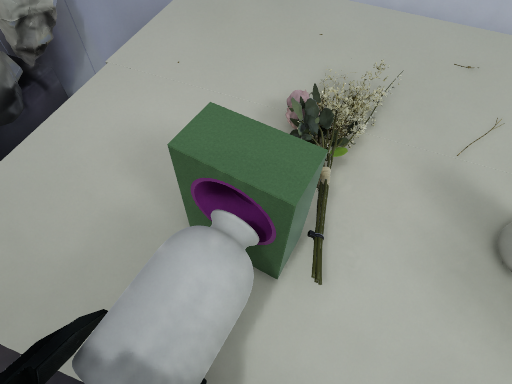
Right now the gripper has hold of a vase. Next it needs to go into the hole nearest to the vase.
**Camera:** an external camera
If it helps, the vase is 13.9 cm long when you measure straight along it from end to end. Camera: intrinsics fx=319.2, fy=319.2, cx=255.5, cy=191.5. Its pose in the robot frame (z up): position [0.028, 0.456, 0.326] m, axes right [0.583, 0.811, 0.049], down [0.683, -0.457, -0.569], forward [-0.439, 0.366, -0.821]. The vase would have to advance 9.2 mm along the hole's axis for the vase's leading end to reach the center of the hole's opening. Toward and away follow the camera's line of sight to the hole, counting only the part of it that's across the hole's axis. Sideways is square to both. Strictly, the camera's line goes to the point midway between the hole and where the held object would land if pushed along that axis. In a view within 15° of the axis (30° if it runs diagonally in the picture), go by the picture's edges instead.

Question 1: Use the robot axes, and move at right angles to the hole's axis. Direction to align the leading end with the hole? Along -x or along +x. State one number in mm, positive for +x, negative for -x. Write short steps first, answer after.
Move right ≈ -8.7 mm, along [0.87, 0.41, -0.29]
Move to the far side ≈ 2.7 mm, along [-0.26, -0.12, -0.96]
x: -8.7 × 0.87 + 2.7 × -0.26 = -8.3 mm
So: -8.3
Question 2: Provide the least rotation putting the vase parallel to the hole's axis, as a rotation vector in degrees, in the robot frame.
[-4, -2, 1]
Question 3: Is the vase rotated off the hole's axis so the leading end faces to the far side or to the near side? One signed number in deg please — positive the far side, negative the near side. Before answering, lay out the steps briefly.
If it were straight, the vase would be seen about 66° from end-on
It's seen about 71° from end-on
Its tail end leans 71 - 66 = 5° to the far side, so its leading end points to the near side
So: -5
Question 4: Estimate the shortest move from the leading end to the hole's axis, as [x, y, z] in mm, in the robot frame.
[-8.3, -3.9, 0.0]
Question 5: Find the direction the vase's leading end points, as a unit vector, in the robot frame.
[-0.41, 0.91, 0.08]
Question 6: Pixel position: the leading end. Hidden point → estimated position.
[235, 226]
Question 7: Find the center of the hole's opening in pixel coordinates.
[231, 213]
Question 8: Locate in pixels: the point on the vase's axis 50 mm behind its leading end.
[200, 278]
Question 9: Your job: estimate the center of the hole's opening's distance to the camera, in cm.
27.5 cm
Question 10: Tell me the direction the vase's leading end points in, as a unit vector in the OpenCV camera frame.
[0.51, -0.74, 0.45]
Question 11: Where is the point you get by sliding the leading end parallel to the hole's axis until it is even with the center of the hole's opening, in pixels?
[241, 218]
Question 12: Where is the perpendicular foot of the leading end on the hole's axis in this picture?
[226, 221]
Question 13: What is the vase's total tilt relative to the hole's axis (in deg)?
5°
